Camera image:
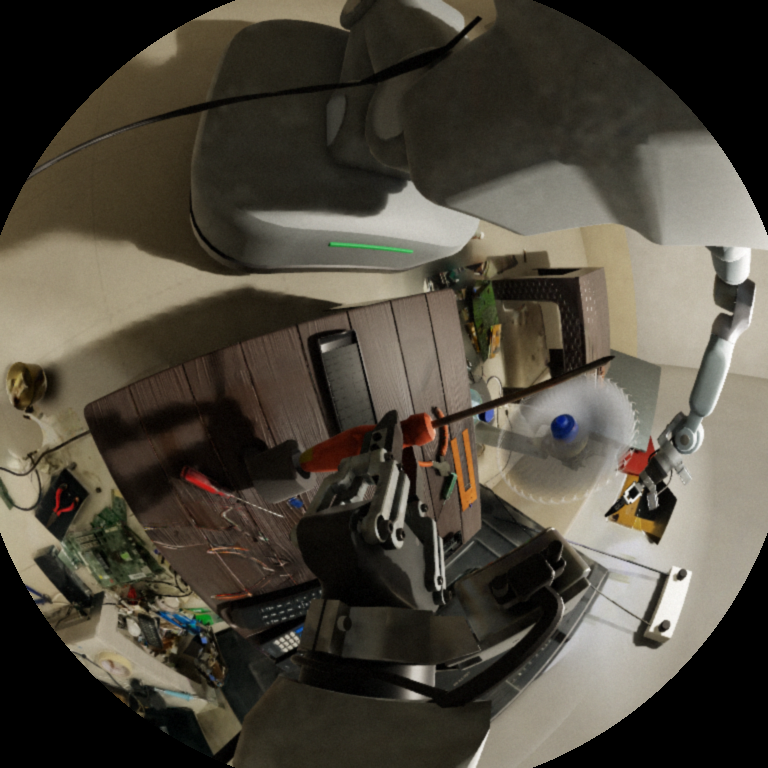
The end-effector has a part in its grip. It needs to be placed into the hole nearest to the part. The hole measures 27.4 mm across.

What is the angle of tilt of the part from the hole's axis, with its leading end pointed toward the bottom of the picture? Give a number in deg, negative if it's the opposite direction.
-7

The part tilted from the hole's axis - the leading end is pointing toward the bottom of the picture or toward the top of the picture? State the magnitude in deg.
up, 7°

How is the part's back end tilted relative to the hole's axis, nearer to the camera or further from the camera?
nearer

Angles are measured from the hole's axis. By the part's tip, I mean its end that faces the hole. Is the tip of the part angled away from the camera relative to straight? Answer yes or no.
yes

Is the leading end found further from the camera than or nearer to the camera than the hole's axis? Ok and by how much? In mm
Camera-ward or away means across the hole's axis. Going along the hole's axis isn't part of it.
nearer, 1.7 mm
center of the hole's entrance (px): (301, 463)
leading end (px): (303, 462)
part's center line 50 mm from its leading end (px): (355, 448)
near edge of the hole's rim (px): (294, 466)
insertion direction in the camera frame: [-0.90, 0.44, 0.06]
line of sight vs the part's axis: 54°
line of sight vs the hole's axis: 65°
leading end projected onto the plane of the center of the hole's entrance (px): (300, 464)
